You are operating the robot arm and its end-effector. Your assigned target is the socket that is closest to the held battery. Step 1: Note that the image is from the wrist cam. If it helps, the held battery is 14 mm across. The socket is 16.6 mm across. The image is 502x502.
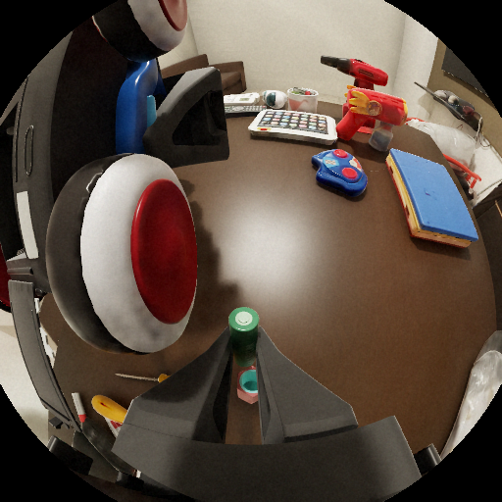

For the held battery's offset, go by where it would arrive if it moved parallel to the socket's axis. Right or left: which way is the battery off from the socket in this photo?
It's off to the left.
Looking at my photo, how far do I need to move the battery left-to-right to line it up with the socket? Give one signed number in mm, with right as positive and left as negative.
+6.9 mm
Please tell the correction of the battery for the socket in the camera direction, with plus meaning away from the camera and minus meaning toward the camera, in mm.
-8.3 mm
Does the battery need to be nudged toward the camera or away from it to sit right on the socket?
Toward it
